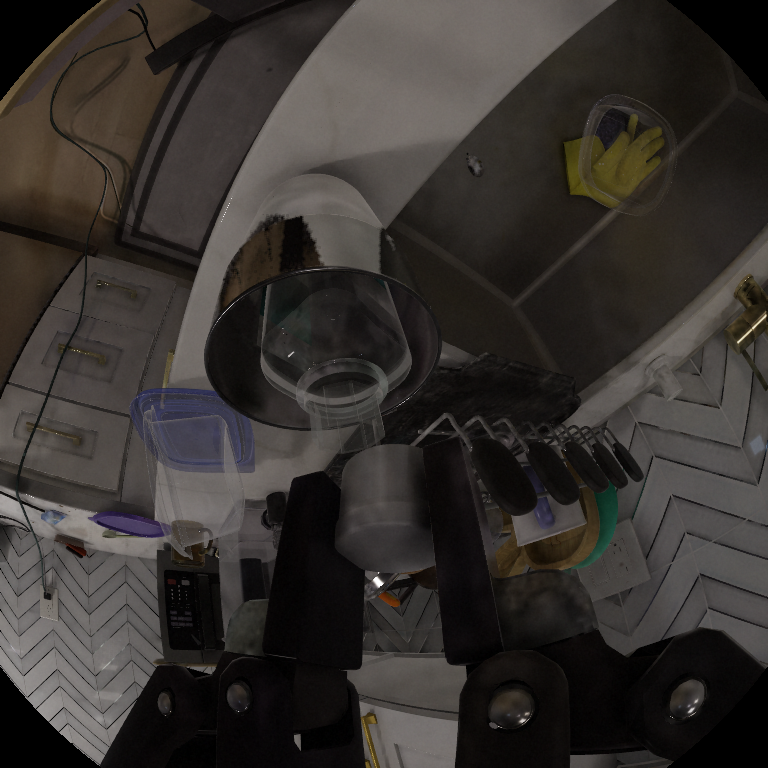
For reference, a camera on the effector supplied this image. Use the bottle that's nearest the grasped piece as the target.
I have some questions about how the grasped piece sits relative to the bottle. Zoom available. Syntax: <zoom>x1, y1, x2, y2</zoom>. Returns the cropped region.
<zoom>280, 370, 480, 570</zoom>
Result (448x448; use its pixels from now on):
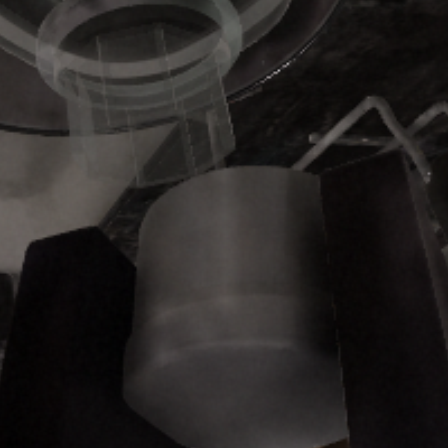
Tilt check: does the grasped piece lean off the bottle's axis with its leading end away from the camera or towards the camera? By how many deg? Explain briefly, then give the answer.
If it were straight, the grasped piece would be seen about 71° from end-on
It's seen about 52° from end-on
Its back end leans 71 - 52 = 19° towards the camera, so its leading end points away from the camera
So: Away, 19 degrees
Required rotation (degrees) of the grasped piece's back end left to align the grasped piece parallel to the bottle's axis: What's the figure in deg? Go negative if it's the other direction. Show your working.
Leading end at (254, 241)
10 mm back along its center line: (256, 325)
If it were straight, that would be at (275, 335)
The difference has a component of 18.3 px left
At about 10.63 px/mm, that's 18.3 / 10.63 = 1.7 mm
Its back end leans asin(1.7 / 10) = 10° that way, so its leading end points right
So: -10
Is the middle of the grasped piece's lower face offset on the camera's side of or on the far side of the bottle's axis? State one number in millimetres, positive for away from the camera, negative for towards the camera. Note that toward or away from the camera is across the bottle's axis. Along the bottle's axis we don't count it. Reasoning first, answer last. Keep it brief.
Leading end at (254, 241), bottle at (156, 152)
Gap along the axis ≈ 11.8 mm
Pushed straight on, it lands at (231, 140)
Its miss has a component of 2.3 px away from the camera
Scale that way ≈ 4.2 px/mm
Offset = 2.3 / 4.2 = 0.5 mm
So: 0.5
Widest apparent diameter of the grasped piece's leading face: 229 px
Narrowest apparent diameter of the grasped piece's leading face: 139 px
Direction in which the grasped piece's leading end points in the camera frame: [0.00, -0.59, 0.81]
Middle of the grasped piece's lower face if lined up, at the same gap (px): (173, 255)
